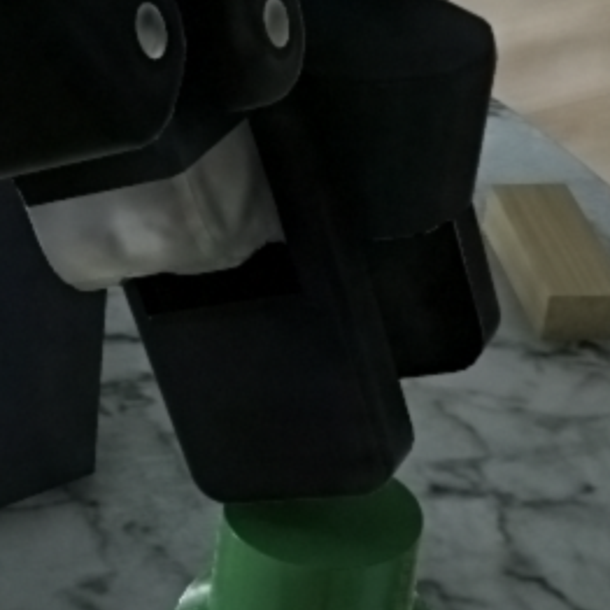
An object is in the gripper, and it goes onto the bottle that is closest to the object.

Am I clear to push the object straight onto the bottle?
No. Shift the object 1.3 mm right and 10.6 mm towards the camera. Then guide it straight on.
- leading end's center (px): (350, 187)
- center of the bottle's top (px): (322, 509)
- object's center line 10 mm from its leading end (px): (362, 83)
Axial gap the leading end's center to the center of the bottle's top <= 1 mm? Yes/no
no
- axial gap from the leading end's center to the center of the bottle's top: 29.1 mm
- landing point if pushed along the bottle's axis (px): (317, 450)
